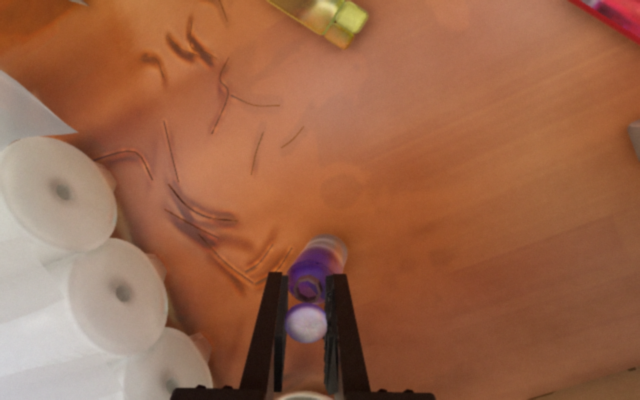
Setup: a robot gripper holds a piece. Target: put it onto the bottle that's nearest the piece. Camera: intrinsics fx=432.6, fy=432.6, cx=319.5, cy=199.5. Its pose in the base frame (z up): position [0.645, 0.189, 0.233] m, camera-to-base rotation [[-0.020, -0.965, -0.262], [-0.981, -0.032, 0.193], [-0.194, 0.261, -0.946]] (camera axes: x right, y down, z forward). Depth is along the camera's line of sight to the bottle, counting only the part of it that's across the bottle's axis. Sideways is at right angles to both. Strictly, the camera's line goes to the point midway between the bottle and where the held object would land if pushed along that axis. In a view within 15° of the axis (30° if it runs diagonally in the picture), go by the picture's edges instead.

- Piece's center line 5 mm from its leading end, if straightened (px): (303, 324)
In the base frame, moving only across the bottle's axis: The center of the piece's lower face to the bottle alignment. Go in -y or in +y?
+y
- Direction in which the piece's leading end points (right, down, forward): [-0.02, -0.25, 0.97]
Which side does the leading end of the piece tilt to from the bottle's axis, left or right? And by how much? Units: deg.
Left, 11°
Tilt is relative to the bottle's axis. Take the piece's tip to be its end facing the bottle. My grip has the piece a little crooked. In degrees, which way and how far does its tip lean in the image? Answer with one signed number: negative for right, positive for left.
11°
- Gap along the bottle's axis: 18.6 mm
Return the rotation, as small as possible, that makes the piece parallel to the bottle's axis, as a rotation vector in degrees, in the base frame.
[-12, -1, 0]
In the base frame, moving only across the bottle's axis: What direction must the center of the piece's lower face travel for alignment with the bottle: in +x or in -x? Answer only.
+x
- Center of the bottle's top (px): (306, 291)
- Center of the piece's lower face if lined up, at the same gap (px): (297, 311)
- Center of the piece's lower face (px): (306, 318)
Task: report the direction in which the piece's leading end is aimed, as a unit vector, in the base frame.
[-0.02, 0.22, -0.98]
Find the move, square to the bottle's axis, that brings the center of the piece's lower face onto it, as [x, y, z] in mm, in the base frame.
[3.1, 3.9, 0.0]
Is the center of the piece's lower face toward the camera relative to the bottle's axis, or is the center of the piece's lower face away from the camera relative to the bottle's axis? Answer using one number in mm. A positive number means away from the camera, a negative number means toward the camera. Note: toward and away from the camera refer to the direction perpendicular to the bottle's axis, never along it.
1.2
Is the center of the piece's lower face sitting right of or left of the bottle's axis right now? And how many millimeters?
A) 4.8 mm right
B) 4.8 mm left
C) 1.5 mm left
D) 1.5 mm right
A
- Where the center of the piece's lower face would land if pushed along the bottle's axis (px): (315, 297)
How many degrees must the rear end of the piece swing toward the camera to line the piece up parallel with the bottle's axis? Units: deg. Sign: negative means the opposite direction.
-6
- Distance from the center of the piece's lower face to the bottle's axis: 5.0 mm
